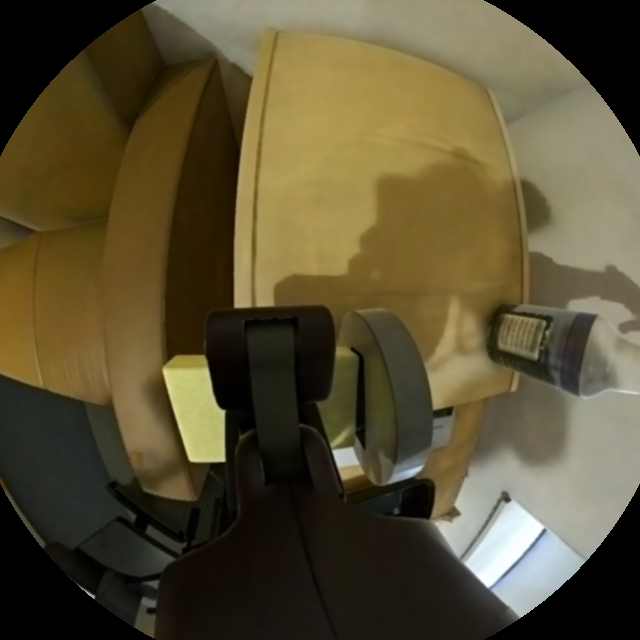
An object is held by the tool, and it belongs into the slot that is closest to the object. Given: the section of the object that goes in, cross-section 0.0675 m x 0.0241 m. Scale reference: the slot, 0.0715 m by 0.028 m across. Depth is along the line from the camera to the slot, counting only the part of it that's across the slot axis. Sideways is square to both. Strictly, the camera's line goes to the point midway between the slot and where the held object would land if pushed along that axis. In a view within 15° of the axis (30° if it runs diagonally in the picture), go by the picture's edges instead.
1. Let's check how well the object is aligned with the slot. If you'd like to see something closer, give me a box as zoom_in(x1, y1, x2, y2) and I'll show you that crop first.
zoom_in(130, 250, 450, 570)
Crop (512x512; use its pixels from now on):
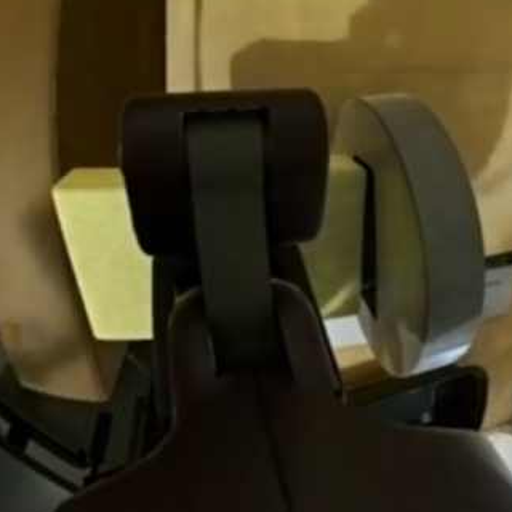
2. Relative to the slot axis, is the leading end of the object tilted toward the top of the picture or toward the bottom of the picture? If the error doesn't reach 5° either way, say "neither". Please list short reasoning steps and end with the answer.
Leading end at (355, 236)
50 mm back along its center line: (234, 252)
If it were straight, that would be at (235, 254)
The difference has a component of 1.9 px toward the top of the picture
At about 2.48 px/mm, that's 1.9 / 2.48 = 0.8 mm
Its back end leans asin(0.8 / 50) = 1° that way, so its leading end points toward the bottom of the picture
Answer: neither
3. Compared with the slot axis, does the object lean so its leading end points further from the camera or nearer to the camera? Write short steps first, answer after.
If it were straight, the object would be seen about 76° from end-on
It's seen about 70° from end-on
Its back end leans 76 - 70 = 6° nearer to the camera, so its leading end points further from the camera
Answer: Further
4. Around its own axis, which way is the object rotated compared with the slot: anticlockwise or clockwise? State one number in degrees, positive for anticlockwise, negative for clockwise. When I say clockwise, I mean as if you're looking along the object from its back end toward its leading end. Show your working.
Across its leading end, its midline runs from (352, 300) to (357, 161)
Matched to the slot, that would run from (353, 301) to (357, 160)
So it's rolled about 1° clockwise
Answer: -1
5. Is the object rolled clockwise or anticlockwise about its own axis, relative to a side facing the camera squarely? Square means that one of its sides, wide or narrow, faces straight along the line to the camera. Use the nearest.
Clockwise
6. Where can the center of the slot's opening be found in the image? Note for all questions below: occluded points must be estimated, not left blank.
(365, 240)
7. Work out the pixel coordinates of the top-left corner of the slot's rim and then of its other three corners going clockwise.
(352, 152), (373, 169), (376, 323), (358, 291)
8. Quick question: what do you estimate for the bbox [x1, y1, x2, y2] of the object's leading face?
[343, 154, 369, 314]
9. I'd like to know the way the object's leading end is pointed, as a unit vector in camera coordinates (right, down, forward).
[0.97, -0.05, 0.25]
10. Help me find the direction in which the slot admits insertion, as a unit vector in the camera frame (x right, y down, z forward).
[0.98, -0.10, 0.15]
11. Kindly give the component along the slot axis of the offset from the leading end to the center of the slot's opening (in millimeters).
4.8
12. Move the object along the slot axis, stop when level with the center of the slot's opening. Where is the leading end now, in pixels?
(366, 234)
